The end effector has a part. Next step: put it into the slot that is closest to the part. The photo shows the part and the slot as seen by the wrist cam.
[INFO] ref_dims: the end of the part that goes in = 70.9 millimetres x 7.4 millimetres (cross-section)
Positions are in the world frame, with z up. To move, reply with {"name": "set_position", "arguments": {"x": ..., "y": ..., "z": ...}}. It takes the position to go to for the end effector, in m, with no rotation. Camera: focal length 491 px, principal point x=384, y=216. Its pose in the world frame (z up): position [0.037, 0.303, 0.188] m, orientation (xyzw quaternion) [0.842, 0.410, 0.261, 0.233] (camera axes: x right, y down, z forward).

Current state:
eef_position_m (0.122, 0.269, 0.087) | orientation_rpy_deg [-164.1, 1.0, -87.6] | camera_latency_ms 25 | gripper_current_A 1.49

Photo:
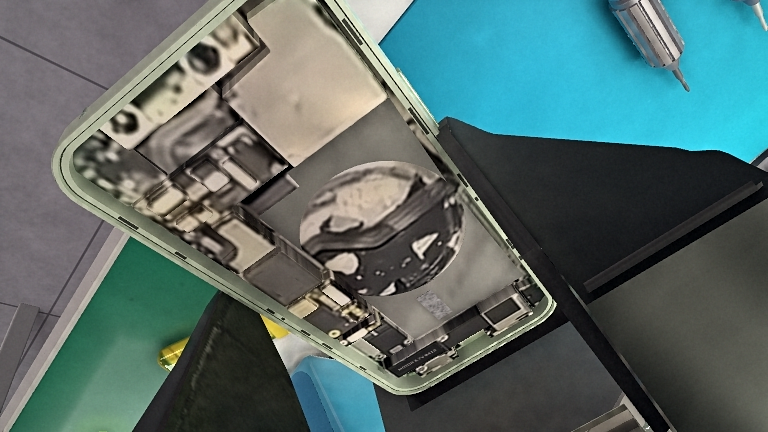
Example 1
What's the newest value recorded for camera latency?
25 ms
